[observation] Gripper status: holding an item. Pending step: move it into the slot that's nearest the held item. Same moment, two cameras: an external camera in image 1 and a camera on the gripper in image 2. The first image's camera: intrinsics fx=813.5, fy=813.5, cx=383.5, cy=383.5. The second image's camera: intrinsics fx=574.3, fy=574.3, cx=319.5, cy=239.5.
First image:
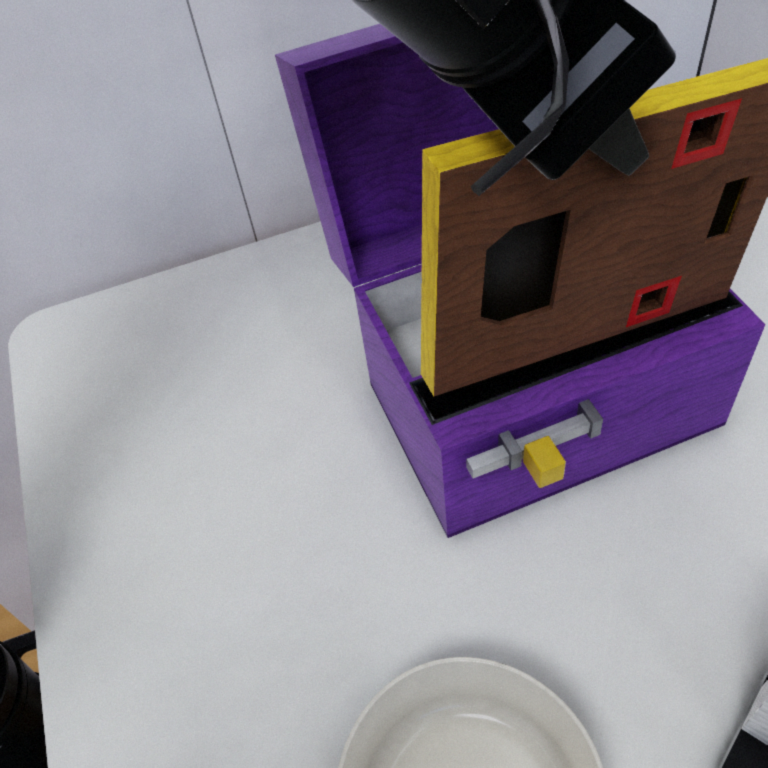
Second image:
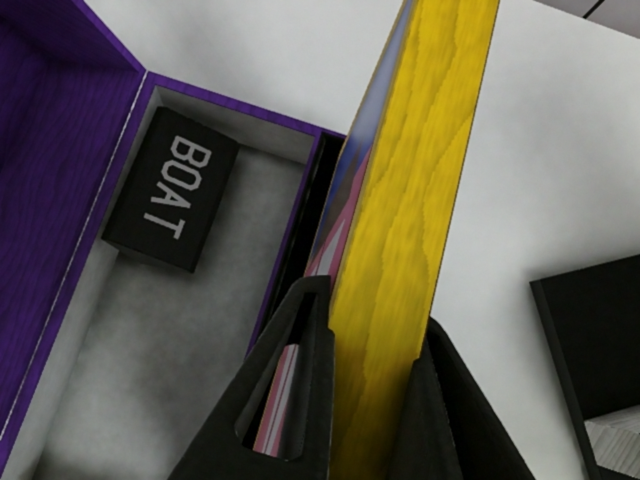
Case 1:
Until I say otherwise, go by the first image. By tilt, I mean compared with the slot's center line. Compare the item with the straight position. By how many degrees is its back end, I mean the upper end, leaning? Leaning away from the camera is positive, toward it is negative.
+2.2°

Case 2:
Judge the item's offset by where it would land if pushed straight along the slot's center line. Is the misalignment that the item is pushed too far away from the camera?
No

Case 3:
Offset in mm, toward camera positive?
5 mm

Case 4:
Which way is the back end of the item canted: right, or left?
It's canted right.

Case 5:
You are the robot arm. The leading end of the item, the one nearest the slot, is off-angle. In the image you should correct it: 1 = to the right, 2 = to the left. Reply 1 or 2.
1
